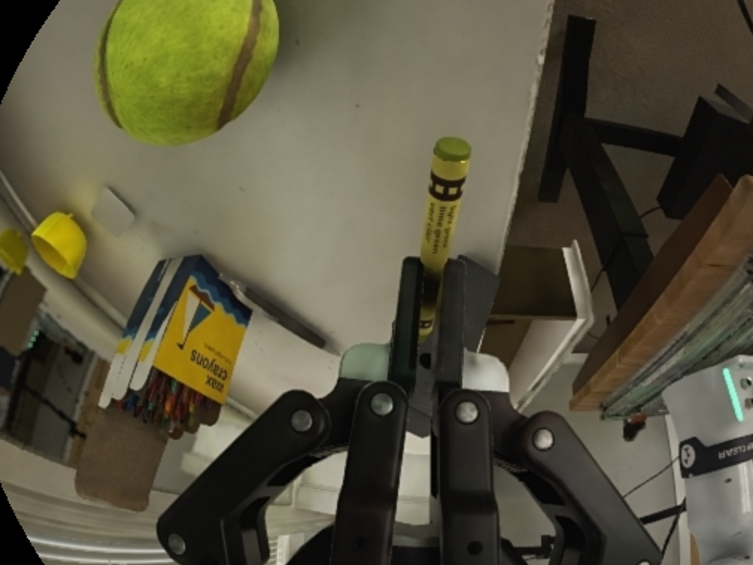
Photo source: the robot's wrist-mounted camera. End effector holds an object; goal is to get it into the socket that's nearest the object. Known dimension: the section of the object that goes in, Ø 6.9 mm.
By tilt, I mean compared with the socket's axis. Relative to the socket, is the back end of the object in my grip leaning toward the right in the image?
No

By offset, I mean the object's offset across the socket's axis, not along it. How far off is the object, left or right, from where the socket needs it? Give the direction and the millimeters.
6.6 mm left

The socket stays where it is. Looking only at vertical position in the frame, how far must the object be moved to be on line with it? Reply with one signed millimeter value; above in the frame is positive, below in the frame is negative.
-4.9 mm

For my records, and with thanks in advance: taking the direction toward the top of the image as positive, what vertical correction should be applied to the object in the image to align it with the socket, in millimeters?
-4.9 mm

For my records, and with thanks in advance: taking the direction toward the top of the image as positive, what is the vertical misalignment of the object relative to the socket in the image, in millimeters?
+4.9 mm
